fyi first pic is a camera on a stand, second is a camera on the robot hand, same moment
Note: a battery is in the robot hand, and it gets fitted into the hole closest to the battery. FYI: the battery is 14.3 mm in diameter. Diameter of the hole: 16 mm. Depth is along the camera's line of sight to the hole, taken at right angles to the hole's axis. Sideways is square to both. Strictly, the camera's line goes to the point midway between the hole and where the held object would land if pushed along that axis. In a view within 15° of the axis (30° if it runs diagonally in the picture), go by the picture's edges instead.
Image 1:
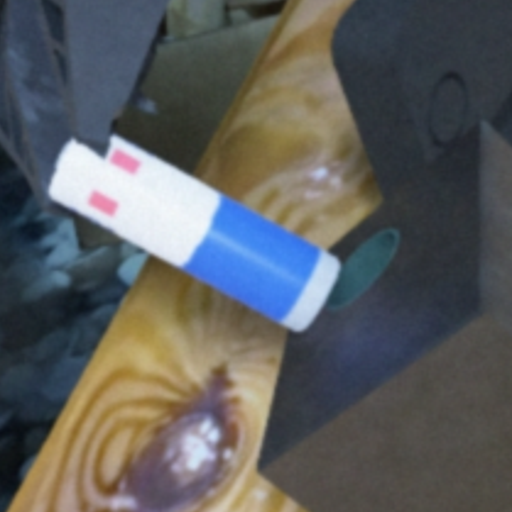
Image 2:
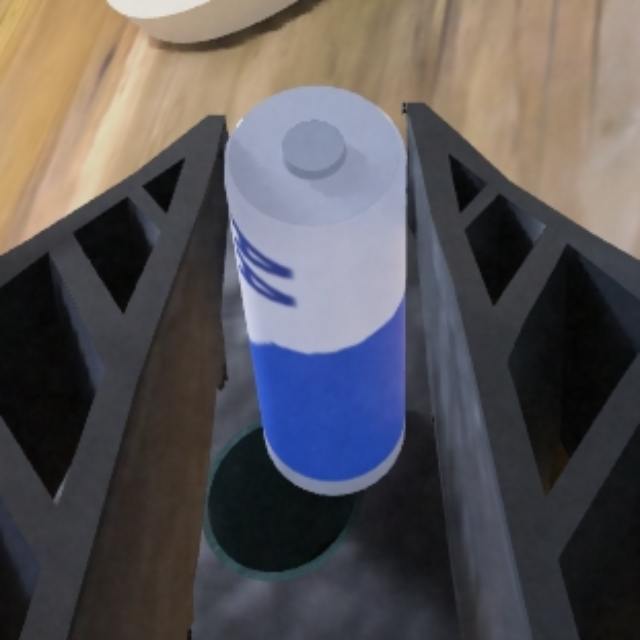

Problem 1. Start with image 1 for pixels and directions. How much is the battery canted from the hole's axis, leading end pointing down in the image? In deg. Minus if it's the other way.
-11
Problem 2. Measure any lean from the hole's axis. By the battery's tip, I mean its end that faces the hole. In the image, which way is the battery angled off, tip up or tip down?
Tip up
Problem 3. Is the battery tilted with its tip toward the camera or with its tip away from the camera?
It's tilted 9° with its tip toward the camera.
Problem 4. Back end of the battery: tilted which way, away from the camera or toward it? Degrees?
Away from the camera, 9°
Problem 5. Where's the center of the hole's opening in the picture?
[360, 269]
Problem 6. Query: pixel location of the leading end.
[321, 297]
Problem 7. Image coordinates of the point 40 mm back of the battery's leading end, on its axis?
[114, 183]
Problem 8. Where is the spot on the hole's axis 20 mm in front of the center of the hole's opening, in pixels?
[274, 194]
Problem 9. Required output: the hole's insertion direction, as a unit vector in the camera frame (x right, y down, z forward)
[0.76, 0.58, 0.28]
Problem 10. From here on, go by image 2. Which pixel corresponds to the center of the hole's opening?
[281, 493]
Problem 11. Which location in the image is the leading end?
[334, 430]
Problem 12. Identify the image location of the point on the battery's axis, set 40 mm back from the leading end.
[318, 216]
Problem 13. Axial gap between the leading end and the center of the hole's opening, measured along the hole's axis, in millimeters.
2.2 mm
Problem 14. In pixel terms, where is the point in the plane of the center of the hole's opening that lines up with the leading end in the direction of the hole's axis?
[340, 440]
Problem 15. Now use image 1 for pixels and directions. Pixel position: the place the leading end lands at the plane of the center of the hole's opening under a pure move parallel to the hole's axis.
[330, 305]
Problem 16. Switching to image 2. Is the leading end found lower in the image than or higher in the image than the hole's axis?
higher
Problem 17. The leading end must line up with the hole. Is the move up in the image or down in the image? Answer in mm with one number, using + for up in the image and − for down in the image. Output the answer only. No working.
-4.9
